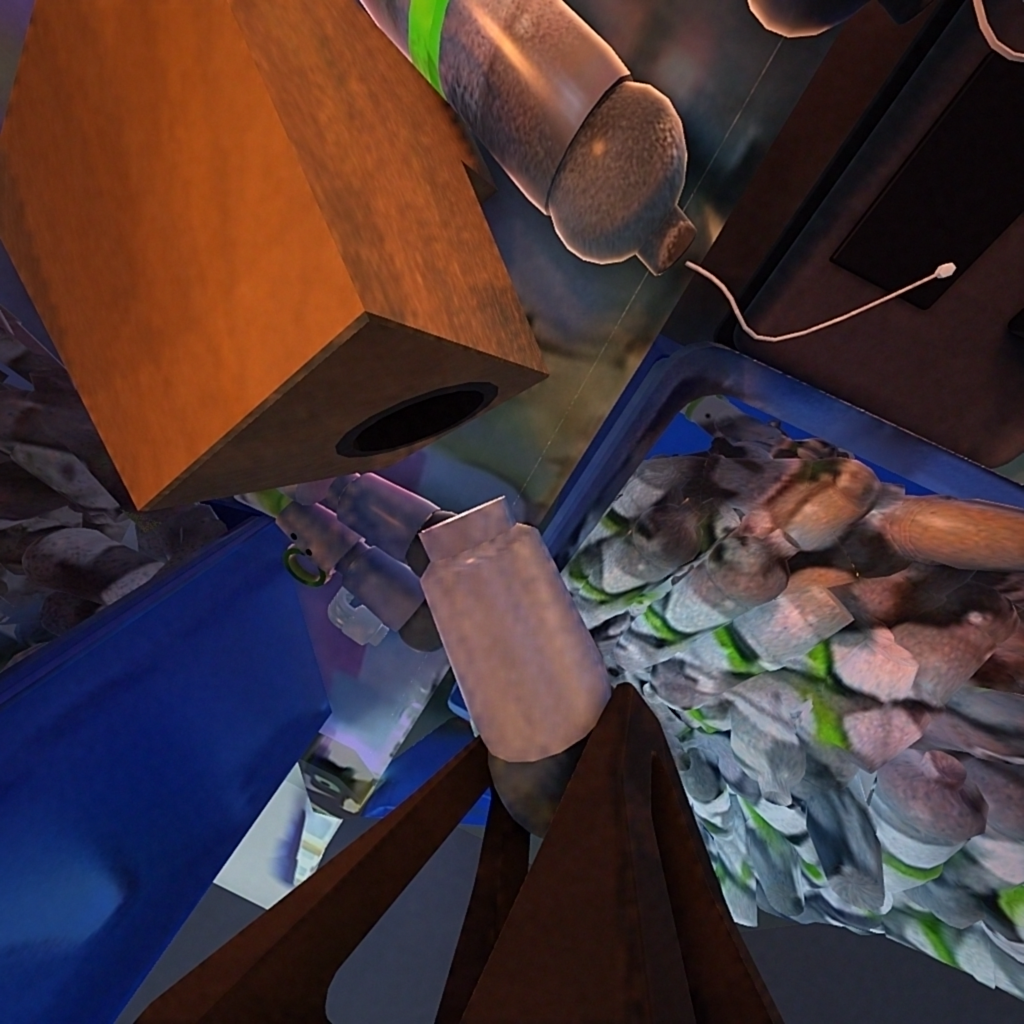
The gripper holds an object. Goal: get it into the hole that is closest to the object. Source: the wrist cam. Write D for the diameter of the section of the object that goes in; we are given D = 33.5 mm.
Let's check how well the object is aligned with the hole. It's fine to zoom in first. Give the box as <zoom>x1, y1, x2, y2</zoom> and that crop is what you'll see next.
<zoom>220, 280, 810, 870</zoom>
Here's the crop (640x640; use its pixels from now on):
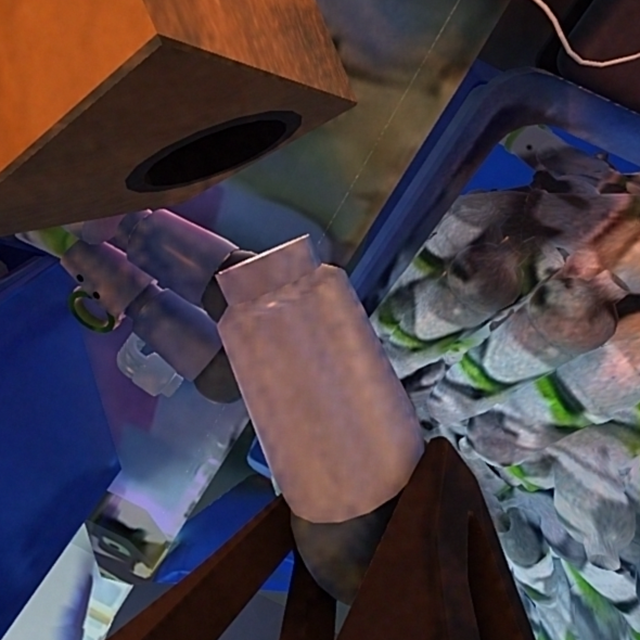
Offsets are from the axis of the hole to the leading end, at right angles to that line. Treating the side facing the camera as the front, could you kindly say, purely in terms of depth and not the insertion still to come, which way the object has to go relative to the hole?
Toward the back
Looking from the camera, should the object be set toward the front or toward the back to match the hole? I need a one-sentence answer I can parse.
It should be set toward the back.
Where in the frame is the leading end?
(262, 254)
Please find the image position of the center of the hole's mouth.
(218, 155)
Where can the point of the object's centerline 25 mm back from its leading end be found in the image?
(308, 357)
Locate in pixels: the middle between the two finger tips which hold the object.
(381, 474)
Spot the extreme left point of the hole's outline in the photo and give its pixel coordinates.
(146, 184)
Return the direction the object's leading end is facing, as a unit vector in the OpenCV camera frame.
[-0.39, -0.92, -0.07]
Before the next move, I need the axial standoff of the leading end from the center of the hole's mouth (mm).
24.8
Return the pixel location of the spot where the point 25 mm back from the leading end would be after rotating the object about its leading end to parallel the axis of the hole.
(308, 357)
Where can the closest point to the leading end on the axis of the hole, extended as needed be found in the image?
(262, 254)
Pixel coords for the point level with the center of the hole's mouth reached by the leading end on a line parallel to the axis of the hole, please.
(215, 148)
